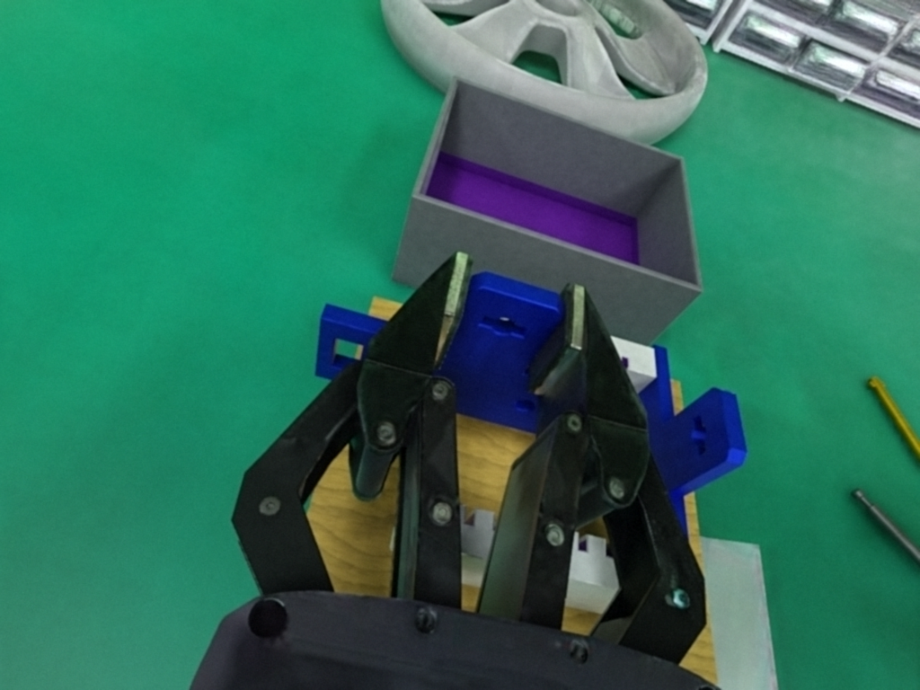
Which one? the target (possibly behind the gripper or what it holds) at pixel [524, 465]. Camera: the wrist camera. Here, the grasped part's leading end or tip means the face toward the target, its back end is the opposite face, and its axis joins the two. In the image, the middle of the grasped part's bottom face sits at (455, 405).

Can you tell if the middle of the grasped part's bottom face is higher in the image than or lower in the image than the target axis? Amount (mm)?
Higher, 10.6 mm
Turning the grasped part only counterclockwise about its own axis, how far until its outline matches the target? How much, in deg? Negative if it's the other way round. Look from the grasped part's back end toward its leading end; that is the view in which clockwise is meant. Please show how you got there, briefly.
Across its leading end, its midline runs from (316, 368) to (584, 440)
Matched to the target, that would run from (316, 369) to (584, 439)
So it's rolled about 0°
Answer: 0
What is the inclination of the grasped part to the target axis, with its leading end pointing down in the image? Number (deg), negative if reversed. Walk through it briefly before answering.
Leading end at (455, 405)
50 mm back along its center line: (501, 325)
If it were straight, that would be at (500, 325)
The difference has a component of 0.6 px up in the image
At about 2.85 px/mm, that's 0.6 / 2.85 = 0.2 mm
Its back end leans asin(0.2 / 50) = 0° that way
Answer: 0
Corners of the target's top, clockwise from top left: (373, 294), (680, 380), (720, 685), (279, 599)
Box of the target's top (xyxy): [279, 294, 720, 685]
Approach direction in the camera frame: [-0.26, 0.54, 0.80]
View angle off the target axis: 31 degrees
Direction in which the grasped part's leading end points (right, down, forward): [-0.27, 0.55, 0.79]
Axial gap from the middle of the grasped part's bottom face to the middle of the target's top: 21.7 mm
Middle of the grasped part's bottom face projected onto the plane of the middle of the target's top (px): (441, 431)
